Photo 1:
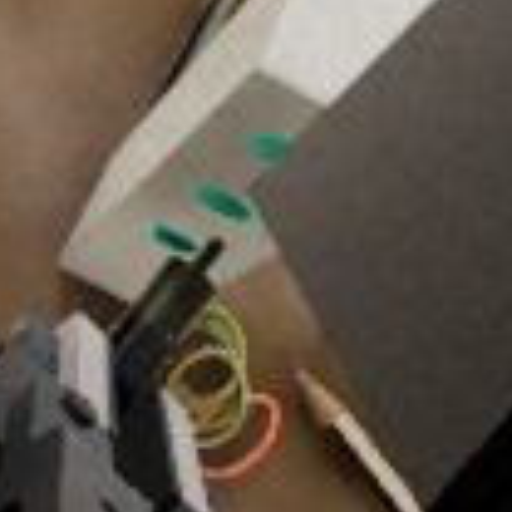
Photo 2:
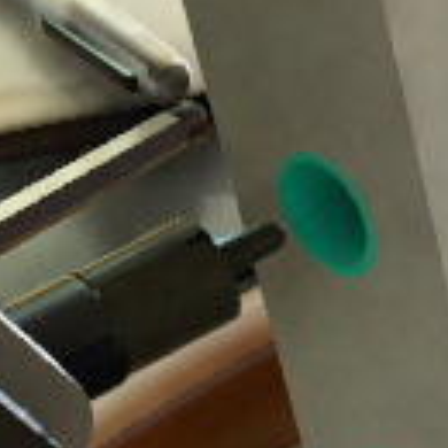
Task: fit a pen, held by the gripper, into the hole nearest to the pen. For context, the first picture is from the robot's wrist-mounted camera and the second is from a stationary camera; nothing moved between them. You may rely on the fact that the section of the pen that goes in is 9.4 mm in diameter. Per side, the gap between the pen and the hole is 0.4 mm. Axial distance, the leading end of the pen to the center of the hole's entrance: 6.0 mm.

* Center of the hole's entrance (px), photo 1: (221, 203)
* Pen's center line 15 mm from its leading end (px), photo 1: (163, 313)
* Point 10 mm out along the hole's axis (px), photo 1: (196, 258)
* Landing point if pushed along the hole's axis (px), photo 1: (236, 206)
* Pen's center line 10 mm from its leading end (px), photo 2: (182, 282)
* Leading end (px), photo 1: (221, 239)
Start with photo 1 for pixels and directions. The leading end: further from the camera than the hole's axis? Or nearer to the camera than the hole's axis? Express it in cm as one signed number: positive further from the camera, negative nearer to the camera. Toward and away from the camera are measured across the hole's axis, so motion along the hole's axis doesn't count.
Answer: -0.17
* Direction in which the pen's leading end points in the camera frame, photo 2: [0.81, -0.45, 0.37]
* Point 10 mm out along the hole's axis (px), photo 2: (239, 268)
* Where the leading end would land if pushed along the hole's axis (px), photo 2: (334, 198)
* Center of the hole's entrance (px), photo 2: (324, 215)
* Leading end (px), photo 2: (284, 229)
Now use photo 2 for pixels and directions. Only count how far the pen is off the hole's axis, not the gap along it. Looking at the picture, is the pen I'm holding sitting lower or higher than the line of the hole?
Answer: higher
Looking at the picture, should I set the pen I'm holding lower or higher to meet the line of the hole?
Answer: lower
